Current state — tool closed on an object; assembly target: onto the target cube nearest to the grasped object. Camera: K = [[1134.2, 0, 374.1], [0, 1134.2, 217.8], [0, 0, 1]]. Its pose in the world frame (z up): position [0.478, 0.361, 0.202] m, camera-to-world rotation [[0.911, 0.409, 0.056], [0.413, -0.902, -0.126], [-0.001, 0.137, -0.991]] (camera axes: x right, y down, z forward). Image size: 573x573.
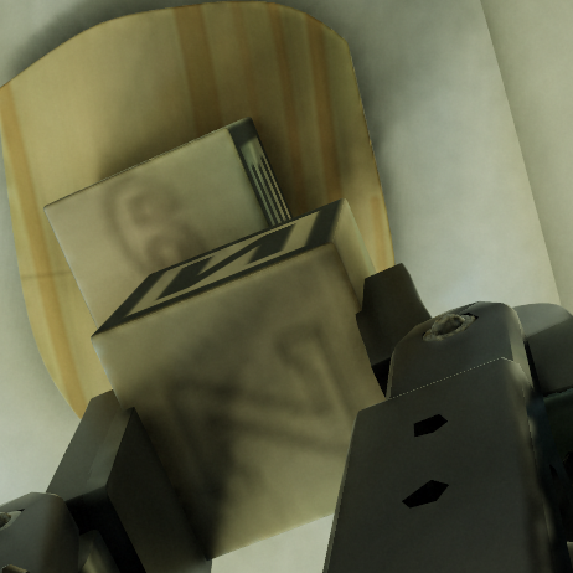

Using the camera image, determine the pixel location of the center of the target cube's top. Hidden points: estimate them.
[174, 261]

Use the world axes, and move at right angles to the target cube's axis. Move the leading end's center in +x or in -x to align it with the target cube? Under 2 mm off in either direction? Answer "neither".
-x

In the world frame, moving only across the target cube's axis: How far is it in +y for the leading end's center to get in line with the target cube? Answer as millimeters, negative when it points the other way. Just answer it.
1

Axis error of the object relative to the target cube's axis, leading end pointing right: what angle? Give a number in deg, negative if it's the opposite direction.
0

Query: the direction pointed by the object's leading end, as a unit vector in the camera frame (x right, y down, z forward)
[0.00, -0.17, 0.98]

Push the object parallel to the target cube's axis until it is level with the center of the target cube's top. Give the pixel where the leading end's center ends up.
[290, 322]

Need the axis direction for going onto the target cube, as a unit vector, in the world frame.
[0.00, 0.00, -1.00]

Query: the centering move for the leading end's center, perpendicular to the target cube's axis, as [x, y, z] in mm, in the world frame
[-18.8, 1.3, 0.0]

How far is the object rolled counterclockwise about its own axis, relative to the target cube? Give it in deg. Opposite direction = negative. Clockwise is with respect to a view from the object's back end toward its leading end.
-1

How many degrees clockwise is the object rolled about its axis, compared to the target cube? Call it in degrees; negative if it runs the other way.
1

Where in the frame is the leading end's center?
[287, 333]

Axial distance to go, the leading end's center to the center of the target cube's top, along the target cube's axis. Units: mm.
Can't tell exactly from nearly end-on: about 0 to 15 mm. A look from the side would help.

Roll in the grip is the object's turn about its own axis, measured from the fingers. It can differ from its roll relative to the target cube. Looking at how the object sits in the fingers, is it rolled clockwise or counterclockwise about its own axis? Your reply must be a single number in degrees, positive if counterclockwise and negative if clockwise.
-1

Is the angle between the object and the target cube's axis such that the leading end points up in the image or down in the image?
up

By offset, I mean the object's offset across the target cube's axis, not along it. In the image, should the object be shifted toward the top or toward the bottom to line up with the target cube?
Toward the top

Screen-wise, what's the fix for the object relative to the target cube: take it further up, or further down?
Take it further up on the screen.

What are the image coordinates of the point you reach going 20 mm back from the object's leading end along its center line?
[274, 378]

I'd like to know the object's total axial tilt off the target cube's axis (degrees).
2
